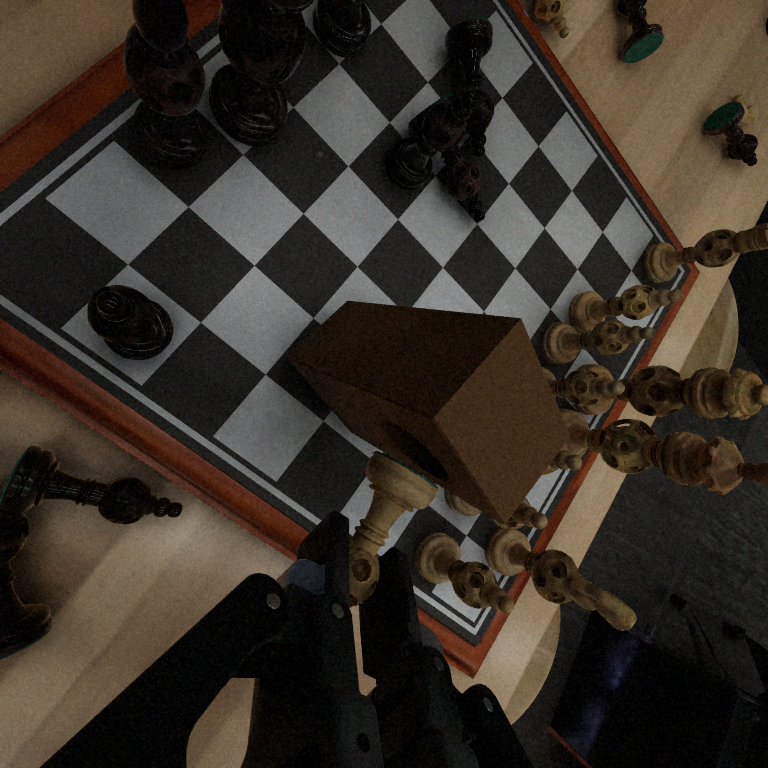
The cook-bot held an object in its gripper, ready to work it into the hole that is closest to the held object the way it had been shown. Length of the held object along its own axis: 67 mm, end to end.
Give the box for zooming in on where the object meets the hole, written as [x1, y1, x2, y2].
[240, 360, 500, 620]
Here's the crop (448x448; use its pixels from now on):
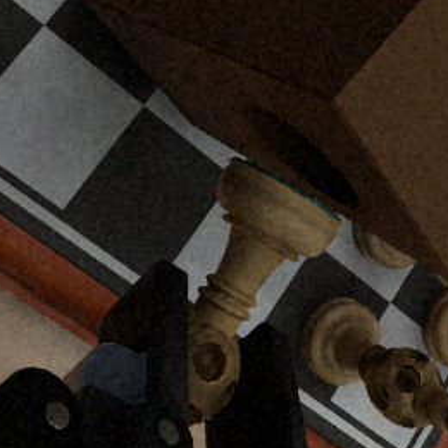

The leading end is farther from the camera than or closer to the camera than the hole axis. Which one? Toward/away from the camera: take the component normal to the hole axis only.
Farther

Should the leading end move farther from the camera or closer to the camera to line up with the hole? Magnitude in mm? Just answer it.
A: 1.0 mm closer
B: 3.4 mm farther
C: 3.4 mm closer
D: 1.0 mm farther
C

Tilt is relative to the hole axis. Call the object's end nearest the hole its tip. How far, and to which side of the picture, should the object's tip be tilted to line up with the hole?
12° to the right

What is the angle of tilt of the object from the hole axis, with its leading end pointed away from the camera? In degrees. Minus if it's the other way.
-4

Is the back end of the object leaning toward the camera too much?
No
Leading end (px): [286, 188]
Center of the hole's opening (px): [299, 156]
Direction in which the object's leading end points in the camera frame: [0.50, -0.83, 0.25]
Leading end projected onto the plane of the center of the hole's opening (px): [305, 166]
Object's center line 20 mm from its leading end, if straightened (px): [226, 257]
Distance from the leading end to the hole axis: 4.2 mm
